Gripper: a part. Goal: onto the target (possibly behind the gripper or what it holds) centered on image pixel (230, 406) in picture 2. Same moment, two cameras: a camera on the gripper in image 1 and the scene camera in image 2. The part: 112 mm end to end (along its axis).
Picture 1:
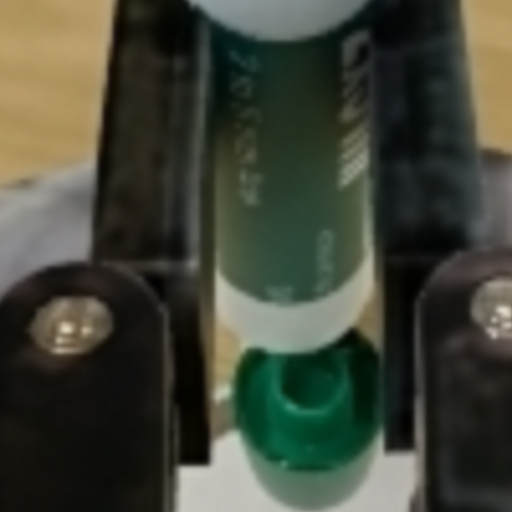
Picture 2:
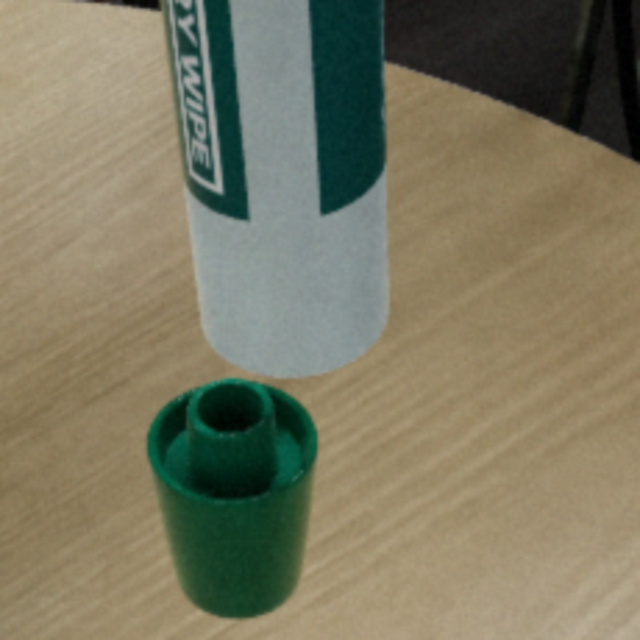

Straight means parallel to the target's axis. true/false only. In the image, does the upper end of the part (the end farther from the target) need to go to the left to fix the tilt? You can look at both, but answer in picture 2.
false
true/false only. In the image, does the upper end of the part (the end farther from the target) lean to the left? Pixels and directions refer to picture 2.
true
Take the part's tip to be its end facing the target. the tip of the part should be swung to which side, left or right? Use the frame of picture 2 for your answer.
left
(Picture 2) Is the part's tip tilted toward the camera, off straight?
Yes.
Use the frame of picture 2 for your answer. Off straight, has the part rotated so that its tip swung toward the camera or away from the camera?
Toward the camera
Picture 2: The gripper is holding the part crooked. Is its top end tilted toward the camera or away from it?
away
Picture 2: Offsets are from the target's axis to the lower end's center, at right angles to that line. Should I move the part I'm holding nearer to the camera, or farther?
I should move it farther.
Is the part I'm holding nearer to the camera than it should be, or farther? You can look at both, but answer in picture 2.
It's nearer than it should be.
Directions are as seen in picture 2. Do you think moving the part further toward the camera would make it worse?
Yes
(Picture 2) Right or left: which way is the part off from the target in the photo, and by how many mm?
Right, 6.9 mm
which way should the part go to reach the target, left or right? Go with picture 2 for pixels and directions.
left
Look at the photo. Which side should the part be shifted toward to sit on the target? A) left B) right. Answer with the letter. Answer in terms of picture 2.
A
